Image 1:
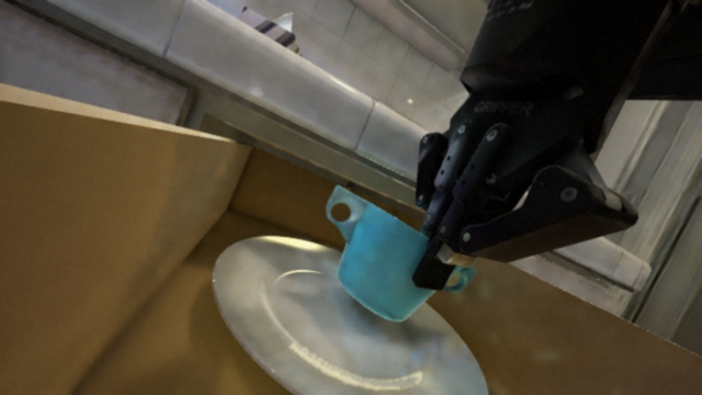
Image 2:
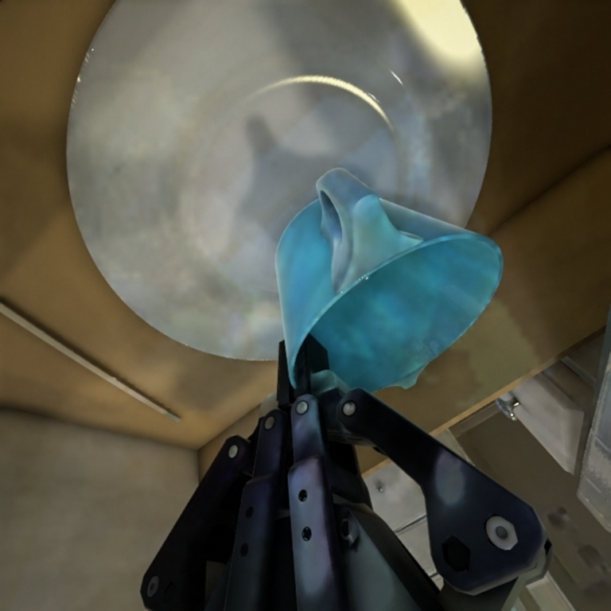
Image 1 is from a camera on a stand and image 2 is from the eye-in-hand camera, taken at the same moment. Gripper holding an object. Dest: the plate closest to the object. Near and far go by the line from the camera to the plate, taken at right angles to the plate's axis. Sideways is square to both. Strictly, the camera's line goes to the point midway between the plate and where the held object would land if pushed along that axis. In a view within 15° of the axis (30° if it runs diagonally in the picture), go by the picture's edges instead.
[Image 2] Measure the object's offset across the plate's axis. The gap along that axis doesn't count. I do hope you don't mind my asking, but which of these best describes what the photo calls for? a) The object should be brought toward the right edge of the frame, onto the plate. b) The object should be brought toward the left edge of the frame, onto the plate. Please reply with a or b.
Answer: b
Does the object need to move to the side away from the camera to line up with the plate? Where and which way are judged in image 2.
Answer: No
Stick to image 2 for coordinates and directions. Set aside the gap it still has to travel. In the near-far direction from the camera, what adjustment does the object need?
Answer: Move it nearer the camera.
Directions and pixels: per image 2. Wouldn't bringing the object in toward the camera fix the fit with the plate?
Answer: Yes
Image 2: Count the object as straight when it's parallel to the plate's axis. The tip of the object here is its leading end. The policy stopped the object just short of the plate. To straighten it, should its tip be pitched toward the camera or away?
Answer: Its tip should be pitched away from the camera.
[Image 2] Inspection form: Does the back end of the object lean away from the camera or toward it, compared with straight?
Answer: The back end leans 8° away from the camera.
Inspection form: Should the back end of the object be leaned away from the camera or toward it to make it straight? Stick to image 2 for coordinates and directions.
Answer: The back end should be leaned 8° toward the camera.
